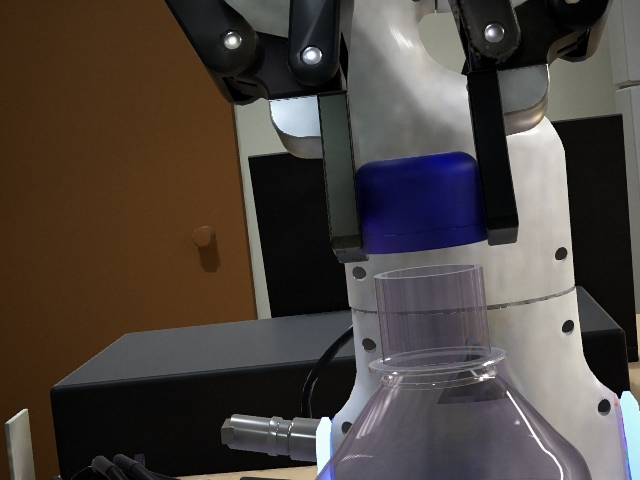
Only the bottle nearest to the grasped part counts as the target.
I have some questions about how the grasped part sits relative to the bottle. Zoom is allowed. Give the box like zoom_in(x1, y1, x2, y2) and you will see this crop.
zoom_in(330, 120, 550, 340)
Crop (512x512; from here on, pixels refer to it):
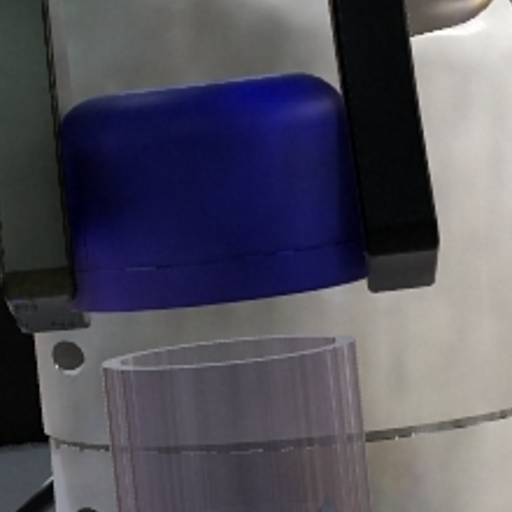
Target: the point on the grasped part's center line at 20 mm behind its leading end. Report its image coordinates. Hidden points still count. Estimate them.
[196, 92]
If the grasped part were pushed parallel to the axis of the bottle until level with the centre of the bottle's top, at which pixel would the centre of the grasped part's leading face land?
[225, 349]
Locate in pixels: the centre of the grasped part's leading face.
[219, 292]
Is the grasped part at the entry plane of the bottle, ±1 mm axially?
no
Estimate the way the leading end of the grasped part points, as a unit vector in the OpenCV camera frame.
[0.12, 0.99, 0.07]
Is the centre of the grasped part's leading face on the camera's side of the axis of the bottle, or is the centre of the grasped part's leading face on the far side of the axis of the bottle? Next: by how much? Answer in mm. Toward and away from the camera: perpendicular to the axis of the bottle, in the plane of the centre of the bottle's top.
Can't tell exactly from this view: probably between 6 mm to the camera's side and 4 mm to the far side. I'd look again from closer, or from another side.
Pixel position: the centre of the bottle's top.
[227, 351]
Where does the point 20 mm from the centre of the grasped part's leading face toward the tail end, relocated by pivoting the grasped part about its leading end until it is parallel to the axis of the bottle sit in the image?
[198, 91]
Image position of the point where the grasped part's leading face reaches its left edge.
[66, 309]
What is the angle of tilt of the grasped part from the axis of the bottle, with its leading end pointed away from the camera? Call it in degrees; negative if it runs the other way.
0
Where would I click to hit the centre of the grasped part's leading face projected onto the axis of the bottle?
[221, 293]
